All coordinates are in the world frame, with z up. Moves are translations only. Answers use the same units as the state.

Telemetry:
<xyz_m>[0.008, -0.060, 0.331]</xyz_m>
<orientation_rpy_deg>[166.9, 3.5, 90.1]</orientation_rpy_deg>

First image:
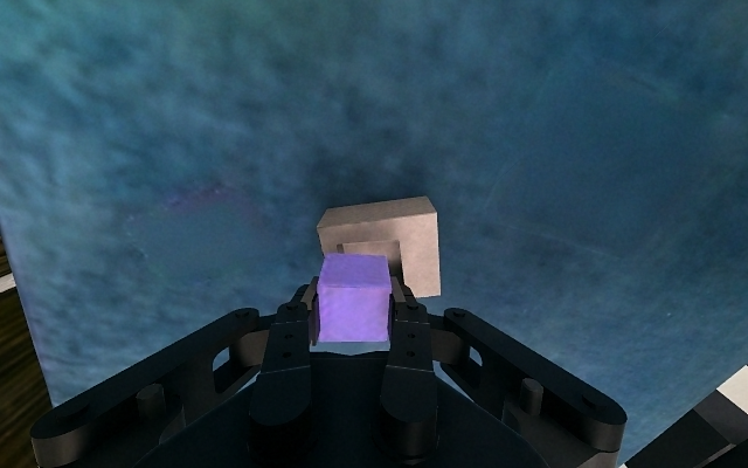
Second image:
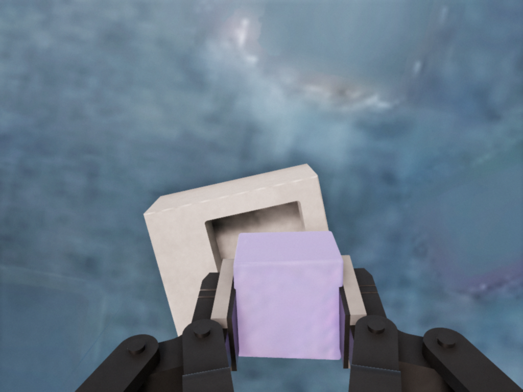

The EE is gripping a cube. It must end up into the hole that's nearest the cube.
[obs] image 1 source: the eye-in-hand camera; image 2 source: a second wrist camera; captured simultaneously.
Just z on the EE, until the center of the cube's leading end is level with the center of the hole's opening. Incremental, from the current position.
[0.000, 0.000, -0.017]

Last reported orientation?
[166.9, 3.5, 90.1]
